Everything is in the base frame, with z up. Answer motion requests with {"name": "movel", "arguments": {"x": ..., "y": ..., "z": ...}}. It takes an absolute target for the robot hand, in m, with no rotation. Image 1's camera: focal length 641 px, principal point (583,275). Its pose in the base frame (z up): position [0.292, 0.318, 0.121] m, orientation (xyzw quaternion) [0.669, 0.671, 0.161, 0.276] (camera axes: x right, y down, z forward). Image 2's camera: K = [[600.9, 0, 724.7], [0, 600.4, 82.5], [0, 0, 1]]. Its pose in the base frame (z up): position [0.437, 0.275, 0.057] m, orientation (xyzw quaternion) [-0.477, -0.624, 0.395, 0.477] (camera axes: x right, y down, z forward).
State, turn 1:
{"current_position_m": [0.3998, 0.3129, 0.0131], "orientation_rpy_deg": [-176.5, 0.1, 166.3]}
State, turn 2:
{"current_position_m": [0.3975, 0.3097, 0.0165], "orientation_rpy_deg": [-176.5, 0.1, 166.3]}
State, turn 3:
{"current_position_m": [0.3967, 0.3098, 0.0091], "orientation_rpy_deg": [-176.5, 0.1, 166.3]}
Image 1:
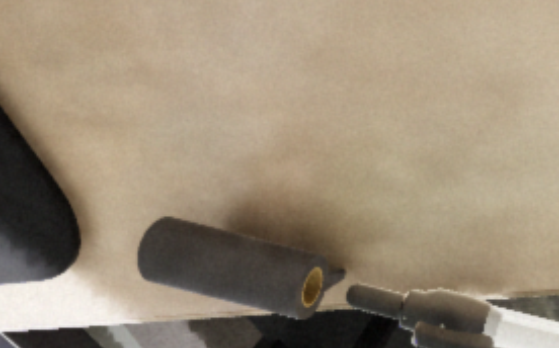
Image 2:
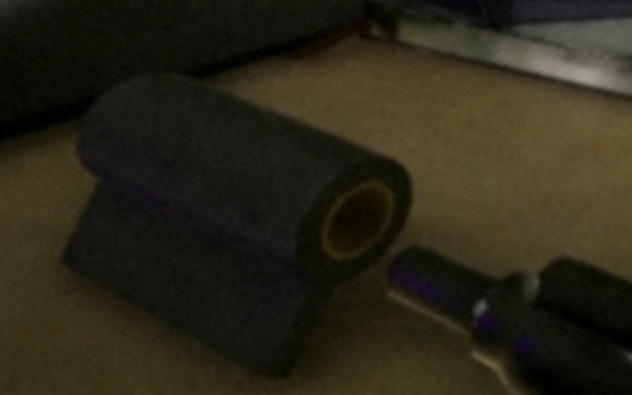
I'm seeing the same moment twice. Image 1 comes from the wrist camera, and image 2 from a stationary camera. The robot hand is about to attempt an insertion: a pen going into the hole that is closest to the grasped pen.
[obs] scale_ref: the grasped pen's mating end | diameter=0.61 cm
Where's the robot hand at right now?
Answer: [0.3967, 0.3098, 0.0091]
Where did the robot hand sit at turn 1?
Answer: [0.3998, 0.3129, 0.0131]
